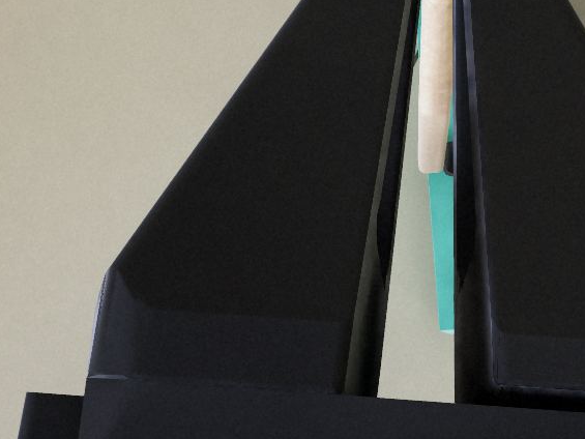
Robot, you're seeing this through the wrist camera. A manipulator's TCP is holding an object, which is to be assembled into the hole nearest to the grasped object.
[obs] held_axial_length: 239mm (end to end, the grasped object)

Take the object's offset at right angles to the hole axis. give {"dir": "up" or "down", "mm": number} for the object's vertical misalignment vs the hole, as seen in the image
{"dir": "down", "mm": 1.2}

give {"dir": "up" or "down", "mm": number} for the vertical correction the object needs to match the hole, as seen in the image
{"dir": "up", "mm": 1.2}

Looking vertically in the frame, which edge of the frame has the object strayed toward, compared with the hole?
The bottom edge

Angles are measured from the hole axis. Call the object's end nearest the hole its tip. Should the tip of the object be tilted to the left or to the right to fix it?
The tip should be tilted to the right.

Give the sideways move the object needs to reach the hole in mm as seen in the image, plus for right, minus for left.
+9.7 mm

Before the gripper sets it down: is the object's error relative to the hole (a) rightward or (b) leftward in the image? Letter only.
b
